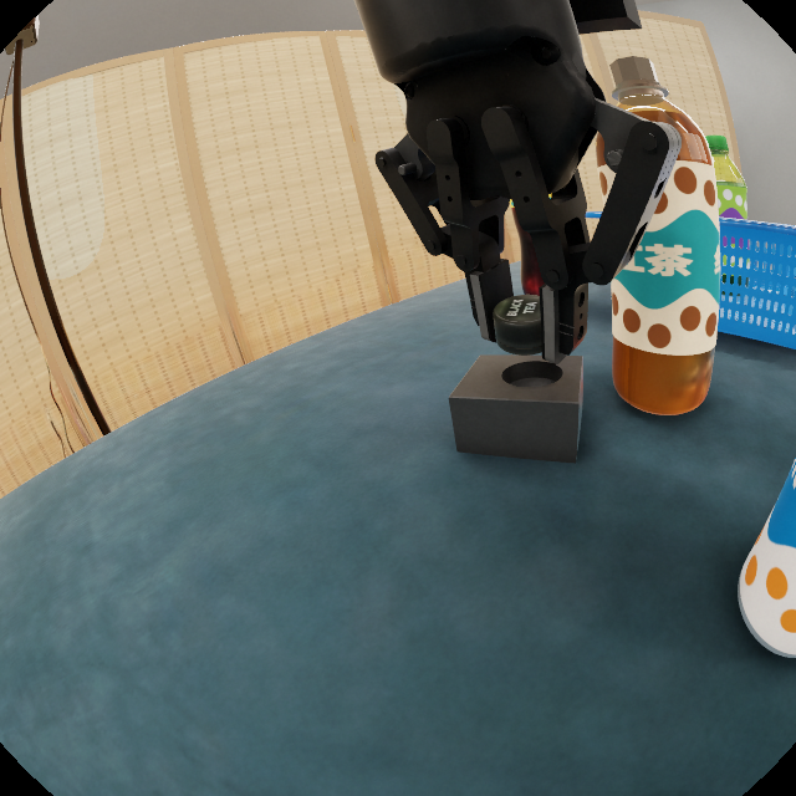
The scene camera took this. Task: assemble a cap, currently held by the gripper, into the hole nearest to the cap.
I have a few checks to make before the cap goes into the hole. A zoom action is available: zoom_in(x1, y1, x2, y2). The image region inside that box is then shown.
zoom_in(450, 270, 590, 410)
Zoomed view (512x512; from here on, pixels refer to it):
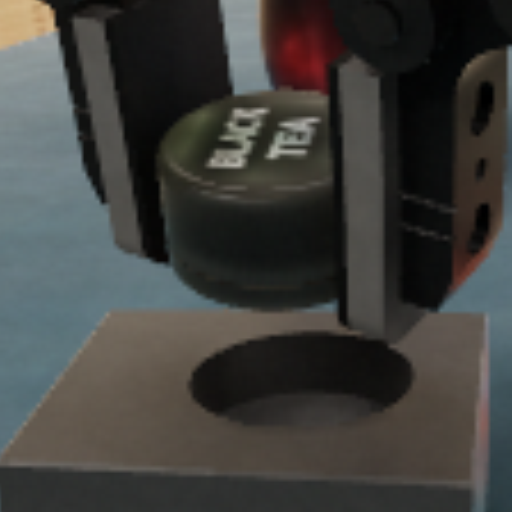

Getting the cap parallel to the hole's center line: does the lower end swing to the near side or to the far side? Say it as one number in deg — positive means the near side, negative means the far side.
14

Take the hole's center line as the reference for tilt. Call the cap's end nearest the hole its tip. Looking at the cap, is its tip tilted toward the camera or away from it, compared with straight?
away
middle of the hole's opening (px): (301, 376)
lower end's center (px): (281, 245)
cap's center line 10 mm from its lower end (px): (275, 180)
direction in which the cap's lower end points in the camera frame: [0.28, 0.74, 0.61]
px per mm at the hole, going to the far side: 3.0
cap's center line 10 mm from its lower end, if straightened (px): (274, 173)
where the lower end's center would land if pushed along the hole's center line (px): (291, 380)
